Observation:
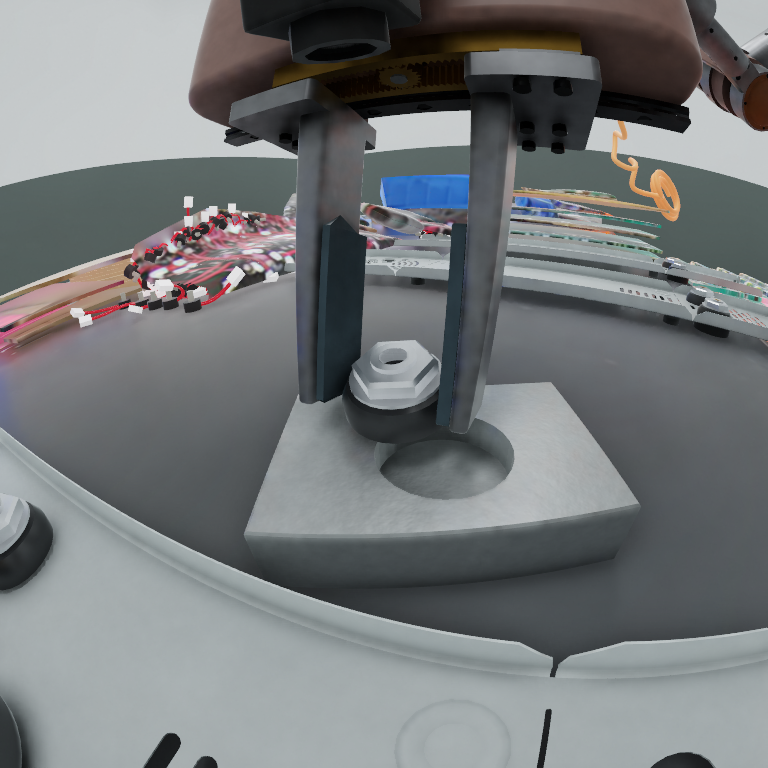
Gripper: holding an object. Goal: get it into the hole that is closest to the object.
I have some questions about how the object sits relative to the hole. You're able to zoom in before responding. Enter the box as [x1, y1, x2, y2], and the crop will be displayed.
[300, 300, 600, 600]
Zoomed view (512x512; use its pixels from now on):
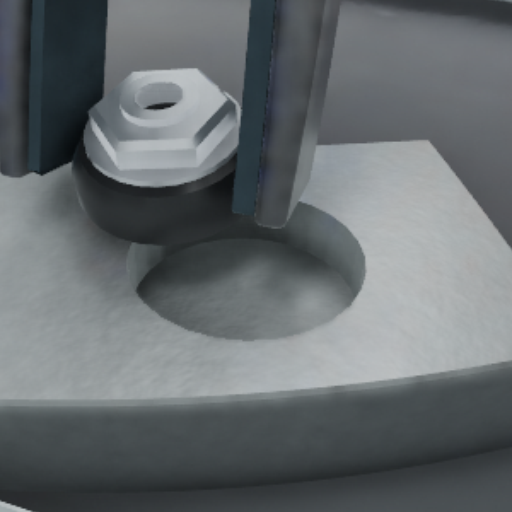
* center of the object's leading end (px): (170, 173)
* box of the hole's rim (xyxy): [127, 192, 365, 340]
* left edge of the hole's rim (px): (126, 256)
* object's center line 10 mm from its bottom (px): (163, 123)
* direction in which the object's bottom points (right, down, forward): [0.13, 0.76, 0.63]
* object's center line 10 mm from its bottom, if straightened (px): (168, 115)
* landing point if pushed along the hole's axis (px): (171, 196)
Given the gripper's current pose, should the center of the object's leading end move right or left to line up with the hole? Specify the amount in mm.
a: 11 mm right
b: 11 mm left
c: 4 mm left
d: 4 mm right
a
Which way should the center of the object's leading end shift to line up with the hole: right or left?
right
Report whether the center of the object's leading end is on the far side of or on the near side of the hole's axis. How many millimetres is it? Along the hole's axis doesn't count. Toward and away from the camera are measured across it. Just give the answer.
16 mm to the far side
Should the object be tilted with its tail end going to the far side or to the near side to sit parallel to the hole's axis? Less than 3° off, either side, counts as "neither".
far side
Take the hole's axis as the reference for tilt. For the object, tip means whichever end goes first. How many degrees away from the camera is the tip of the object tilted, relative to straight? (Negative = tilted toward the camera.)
13°
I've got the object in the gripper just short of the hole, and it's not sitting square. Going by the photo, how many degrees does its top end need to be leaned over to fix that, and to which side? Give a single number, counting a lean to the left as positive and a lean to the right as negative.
-4°
